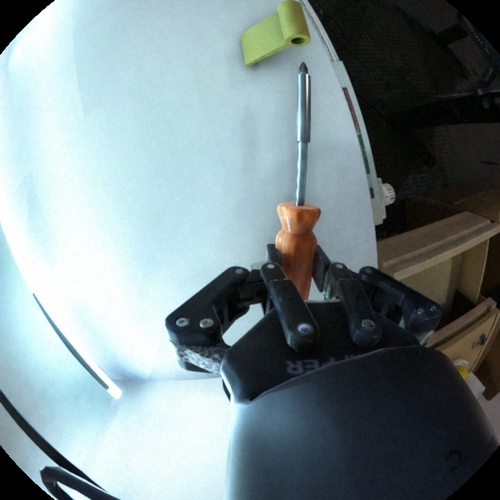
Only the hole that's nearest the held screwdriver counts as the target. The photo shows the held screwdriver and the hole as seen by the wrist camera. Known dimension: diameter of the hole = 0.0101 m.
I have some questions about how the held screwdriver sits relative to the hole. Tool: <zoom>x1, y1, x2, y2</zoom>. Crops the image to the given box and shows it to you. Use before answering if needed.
<zoom>260, 10, 360, 110</zoom>
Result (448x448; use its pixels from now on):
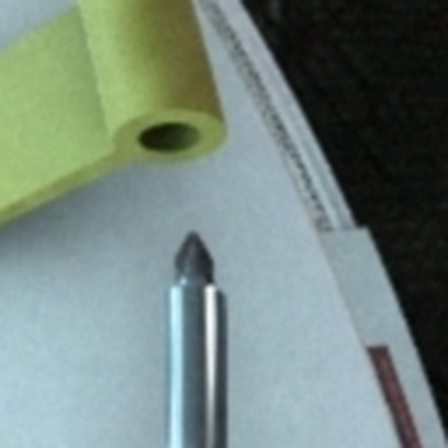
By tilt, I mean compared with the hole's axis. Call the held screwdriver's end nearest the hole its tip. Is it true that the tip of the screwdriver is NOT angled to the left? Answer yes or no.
yes
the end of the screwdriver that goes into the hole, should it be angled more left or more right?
left
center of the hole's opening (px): [169, 137]
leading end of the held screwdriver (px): [193, 232]
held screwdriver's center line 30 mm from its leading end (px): [195, 406]
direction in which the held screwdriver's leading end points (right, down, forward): [0.01, -0.91, -0.41]
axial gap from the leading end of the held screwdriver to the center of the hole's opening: 19.1 mm
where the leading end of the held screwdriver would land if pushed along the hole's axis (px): [172, 135]
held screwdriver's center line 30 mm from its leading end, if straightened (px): [223, 405]
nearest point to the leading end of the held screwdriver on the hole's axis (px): [190, 234]
